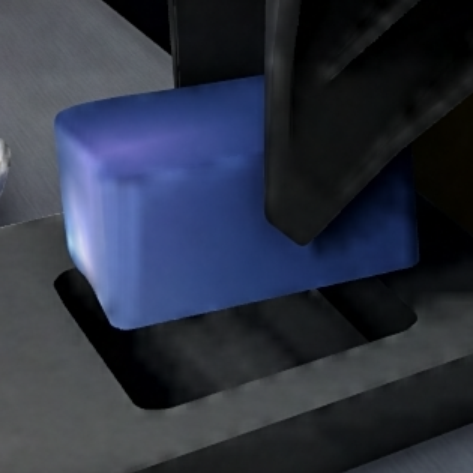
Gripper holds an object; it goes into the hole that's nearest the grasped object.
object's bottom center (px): (235, 254)
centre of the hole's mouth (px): (232, 299)
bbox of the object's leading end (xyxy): [62, 191, 425, 336]
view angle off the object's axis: 66°
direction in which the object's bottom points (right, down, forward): [0.06, 0.89, 0.46]
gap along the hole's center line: 11.0 mm
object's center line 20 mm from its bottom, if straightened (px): (237, 183)
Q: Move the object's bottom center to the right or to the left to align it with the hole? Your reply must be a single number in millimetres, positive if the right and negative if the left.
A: -0.5
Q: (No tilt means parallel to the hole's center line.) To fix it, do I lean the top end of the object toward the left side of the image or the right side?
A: Right side
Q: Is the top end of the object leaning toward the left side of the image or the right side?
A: Left side
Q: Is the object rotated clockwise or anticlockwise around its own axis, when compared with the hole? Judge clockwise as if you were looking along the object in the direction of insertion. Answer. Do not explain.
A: clockwise
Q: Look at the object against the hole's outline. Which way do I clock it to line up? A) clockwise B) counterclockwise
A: B
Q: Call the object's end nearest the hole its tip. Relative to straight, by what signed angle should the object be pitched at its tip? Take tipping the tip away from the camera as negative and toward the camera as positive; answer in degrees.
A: -10°
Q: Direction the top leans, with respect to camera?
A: Away from the camera.
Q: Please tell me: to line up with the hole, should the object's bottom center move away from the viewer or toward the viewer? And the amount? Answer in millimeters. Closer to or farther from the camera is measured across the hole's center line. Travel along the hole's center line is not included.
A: 3.2 mm toward
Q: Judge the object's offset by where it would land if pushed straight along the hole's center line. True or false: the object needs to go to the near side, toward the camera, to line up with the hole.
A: True
